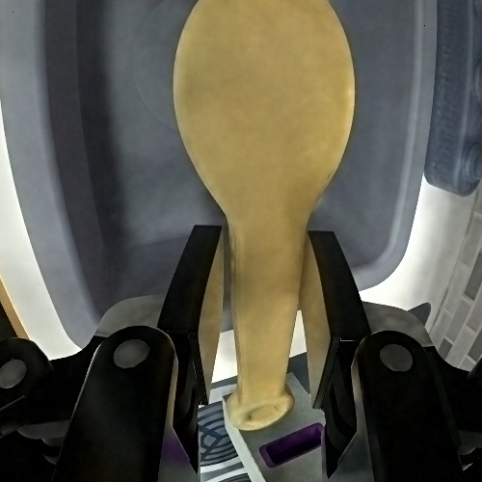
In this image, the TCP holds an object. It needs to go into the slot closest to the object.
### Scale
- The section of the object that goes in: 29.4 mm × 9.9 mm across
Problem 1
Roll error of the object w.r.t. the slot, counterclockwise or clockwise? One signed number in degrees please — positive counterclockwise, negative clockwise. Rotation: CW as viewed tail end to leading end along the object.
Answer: -7
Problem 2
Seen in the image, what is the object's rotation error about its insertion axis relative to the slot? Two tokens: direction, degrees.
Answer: clockwise 7
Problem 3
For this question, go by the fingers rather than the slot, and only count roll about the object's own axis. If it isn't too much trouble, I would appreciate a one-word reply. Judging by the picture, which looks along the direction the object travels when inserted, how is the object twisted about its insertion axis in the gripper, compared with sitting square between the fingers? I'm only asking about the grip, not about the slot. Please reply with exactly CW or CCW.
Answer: CCW
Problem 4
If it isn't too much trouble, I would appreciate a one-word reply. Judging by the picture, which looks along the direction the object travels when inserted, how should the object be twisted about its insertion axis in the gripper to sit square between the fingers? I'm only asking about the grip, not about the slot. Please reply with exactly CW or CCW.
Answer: CW
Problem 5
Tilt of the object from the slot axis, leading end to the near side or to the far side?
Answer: Far side
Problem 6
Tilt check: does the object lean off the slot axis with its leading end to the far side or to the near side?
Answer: Far side
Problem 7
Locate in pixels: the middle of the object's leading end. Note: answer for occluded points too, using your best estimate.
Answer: (259, 421)
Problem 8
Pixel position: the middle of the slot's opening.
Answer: (295, 444)
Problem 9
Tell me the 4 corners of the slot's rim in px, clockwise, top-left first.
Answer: (264, 446), (315, 424), (326, 440), (274, 464)
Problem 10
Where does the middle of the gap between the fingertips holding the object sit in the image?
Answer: (260, 260)
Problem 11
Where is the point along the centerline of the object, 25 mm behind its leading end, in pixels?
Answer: (260, 392)
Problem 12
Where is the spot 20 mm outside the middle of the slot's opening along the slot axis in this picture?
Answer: (300, 426)
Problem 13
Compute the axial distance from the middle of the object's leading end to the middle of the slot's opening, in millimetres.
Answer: 22 mm
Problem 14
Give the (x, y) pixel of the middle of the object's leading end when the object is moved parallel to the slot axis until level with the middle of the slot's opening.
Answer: (258, 442)
